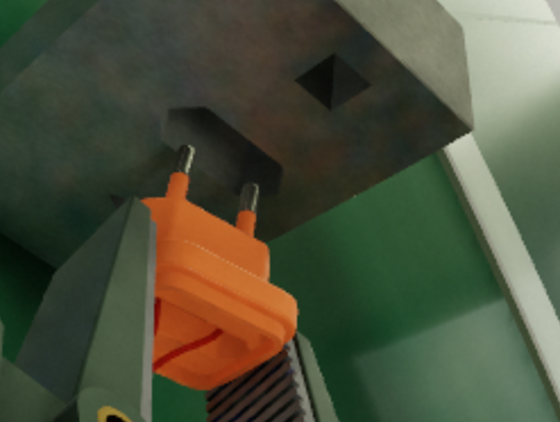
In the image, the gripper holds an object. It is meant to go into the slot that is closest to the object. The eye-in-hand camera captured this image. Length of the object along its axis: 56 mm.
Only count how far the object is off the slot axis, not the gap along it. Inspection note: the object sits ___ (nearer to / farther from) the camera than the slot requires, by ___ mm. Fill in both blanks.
Farther from, 2.4 mm

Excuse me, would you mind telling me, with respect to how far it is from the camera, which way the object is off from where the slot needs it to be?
Too far from the camera
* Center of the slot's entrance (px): [222, 153]
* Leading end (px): [219, 168]
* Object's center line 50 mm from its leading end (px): [181, 360]
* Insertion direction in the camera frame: [0.16, -0.64, 0.75]
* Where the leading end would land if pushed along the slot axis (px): [221, 161]
